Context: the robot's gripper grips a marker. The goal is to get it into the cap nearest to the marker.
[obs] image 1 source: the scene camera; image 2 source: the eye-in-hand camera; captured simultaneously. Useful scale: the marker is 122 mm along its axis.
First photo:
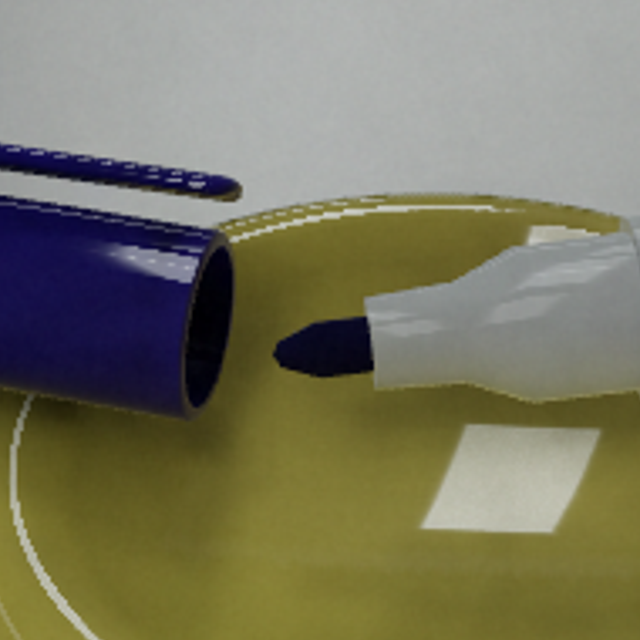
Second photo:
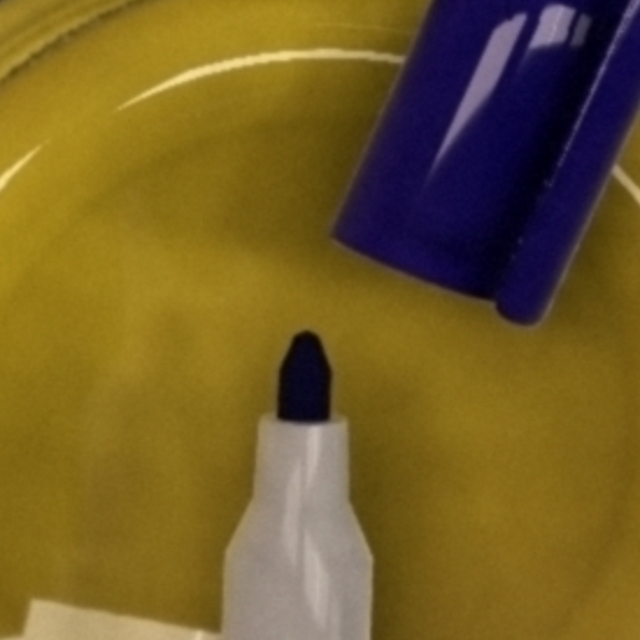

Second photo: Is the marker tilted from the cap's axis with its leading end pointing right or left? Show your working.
Leading end at [306, 329]
20 mm back along its center line: [297, 561]
If it were straight, that would be at [214, 541]
The difference has a component of 84.7 px right
At about 11.75 px/mm, that's 84.7 / 11.75 = 7.2 mm
Its back end leans asin(7.2 / 20) = 21° that way, so its leading end points left
Final answer: left
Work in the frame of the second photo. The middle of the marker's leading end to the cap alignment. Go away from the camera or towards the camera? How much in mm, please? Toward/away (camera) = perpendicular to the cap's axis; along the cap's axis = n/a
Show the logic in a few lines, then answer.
The second photo: leading end at [306, 329], cap at [413, 269]
The first photo: leading end at [272, 355], cap at [209, 327]
Let g be the gap along the axis, d the offset away from the second photo's camera, and s the offset to the right in the second photo
s ≈ -6.0 mm
In the second photo it looks 7.7 mm out along the axis: 1.0 g - 0.08 d = 7.7
In the first photo it looks 1.3 mm across the axis (down is positive): 0.59 d - 0.81 s = 1.3
Solving: g = 7.2 mm, d = -6.0 mm
Final answer: away, 6.0 mm
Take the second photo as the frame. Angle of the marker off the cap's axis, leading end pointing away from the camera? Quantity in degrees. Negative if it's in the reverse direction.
0
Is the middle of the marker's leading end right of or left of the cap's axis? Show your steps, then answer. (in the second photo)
Leading end at [306, 329], cap at [413, 269]
Gap along the axis ≈ 7.2 mm
Pushed straight in, it lands at [342, 248]
Its miss has a component of 73.6 px left
Scale that way ≈ 12.18 px/mm
Offset = 73.6 / 12.18 = 6.0 mm
Final answer: left
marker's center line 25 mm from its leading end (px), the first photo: [591, 316]
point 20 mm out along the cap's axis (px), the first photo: [453, 369]
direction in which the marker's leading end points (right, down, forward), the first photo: [-0.97, 0.13, -0.19]
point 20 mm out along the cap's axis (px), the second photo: [317, 481]
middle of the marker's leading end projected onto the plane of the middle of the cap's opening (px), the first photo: [180, 340]
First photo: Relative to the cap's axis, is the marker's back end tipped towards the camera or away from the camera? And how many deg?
away, 13 deg
